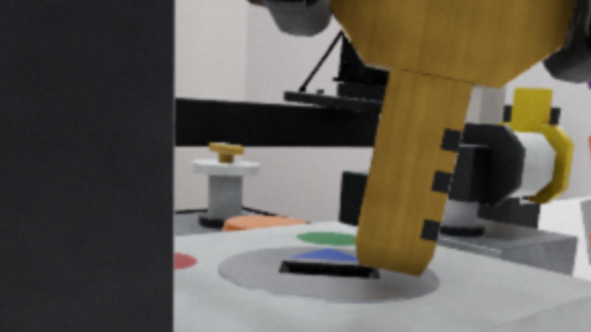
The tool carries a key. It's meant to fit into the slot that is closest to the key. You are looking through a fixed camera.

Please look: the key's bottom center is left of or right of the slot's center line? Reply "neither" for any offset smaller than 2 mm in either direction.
Right
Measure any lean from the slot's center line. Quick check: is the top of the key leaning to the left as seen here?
No.
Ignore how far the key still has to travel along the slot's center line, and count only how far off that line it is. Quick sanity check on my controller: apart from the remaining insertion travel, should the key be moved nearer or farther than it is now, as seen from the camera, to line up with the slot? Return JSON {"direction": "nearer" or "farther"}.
{"direction": "farther"}
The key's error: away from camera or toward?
Toward the camera.
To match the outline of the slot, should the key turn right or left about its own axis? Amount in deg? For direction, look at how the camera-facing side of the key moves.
Right, 4.6°
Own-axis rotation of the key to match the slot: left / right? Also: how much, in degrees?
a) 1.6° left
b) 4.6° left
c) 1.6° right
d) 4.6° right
d
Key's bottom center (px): (389, 269)
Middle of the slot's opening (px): (329, 269)
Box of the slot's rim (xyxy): [283, 262, 375, 277]
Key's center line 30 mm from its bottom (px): (442, 25)
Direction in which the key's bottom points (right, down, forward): [-0.19, 0.96, 0.23]
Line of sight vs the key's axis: 78.9°
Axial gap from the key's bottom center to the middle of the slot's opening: 0.2 cm
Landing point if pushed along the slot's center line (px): (387, 282)
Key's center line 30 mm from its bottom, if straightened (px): (410, 20)
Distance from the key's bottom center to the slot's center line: 0.9 cm
